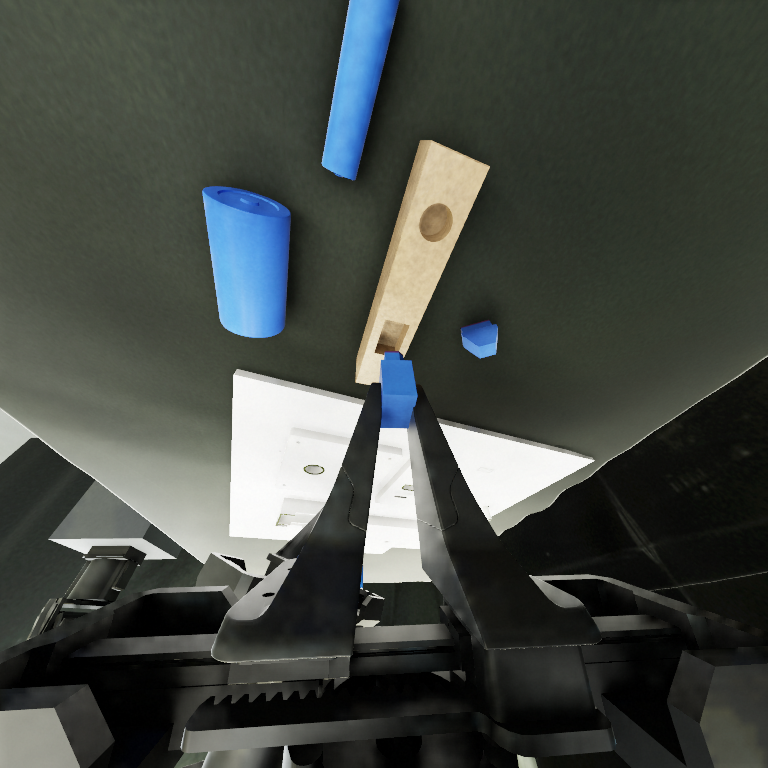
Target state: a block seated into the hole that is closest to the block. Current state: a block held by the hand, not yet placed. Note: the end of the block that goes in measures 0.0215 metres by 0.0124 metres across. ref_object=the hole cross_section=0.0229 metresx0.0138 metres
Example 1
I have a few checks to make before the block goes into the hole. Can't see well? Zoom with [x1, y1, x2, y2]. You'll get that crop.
[300, 240, 520, 460]
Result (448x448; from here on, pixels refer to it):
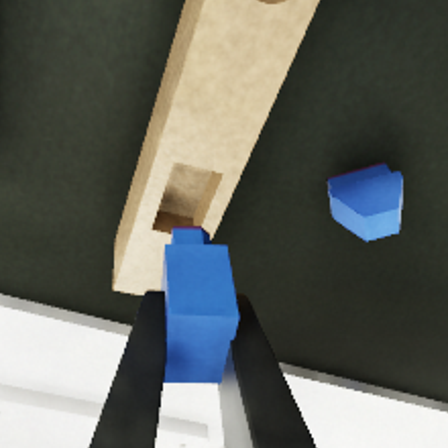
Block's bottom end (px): [187, 255]
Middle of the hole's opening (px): [185, 203]
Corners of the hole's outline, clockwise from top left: [174, 161], [223, 173], [195, 239], [150, 229]
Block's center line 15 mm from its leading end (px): [192, 305]
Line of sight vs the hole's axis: 34°
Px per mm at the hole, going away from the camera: 3.0
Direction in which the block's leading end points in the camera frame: [-0.04, -0.73, 0.68]
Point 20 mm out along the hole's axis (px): [190, 248]
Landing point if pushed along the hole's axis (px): [179, 179]

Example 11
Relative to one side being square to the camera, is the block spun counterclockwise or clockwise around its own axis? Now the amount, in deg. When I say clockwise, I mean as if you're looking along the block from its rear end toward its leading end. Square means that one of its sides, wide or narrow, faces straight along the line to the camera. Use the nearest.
Clockwise, 9°

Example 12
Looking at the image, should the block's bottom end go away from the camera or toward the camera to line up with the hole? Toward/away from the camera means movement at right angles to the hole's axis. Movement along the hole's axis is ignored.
Away

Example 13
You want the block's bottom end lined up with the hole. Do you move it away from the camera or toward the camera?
Away

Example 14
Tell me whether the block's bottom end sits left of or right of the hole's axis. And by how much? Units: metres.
Left, 0.001 m

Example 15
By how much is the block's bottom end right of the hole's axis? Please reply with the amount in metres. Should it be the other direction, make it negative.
-0.001

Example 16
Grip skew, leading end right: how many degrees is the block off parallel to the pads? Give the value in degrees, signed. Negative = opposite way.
-1

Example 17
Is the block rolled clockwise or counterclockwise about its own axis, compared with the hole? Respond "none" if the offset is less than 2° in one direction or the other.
Counterclockwise

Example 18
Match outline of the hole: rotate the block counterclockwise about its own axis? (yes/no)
No

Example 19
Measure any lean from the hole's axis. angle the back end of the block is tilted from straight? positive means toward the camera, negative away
-3°
